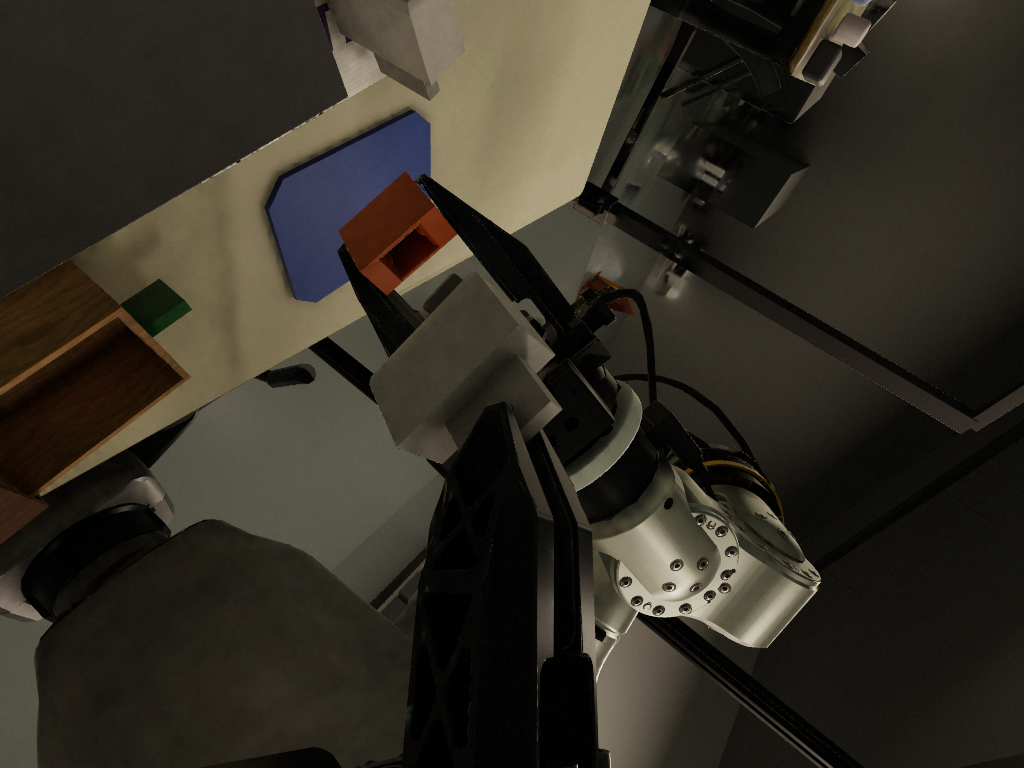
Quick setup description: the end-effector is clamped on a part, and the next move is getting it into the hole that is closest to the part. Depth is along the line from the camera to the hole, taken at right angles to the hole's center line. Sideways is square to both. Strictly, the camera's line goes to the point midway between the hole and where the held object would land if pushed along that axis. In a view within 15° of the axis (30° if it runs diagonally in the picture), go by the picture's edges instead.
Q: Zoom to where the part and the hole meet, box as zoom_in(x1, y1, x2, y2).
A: zoom_in(350, 180, 560, 390)
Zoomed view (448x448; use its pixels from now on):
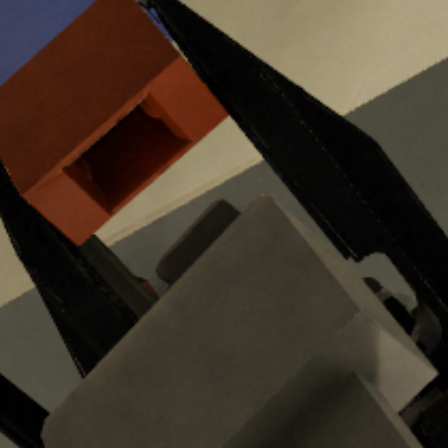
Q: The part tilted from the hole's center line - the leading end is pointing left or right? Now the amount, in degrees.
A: 0°
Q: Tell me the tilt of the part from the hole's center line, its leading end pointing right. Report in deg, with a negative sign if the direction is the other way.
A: 0
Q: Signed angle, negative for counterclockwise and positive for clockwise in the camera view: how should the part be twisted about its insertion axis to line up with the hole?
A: 7°
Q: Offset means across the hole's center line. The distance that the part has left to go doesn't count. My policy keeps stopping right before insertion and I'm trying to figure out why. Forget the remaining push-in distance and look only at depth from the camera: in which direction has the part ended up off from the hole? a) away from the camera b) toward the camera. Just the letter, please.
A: a
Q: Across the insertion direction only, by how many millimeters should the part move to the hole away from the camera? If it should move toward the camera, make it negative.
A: -1.6 mm
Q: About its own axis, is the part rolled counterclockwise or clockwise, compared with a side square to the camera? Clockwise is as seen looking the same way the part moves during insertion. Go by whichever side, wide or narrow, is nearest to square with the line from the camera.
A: Counterclockwise
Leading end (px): (198, 237)
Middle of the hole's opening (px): (128, 154)
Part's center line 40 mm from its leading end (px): (320, 414)
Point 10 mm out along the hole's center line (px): (149, 186)
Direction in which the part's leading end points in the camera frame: [-0.44, -0.64, 0.63]
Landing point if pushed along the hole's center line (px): (143, 154)
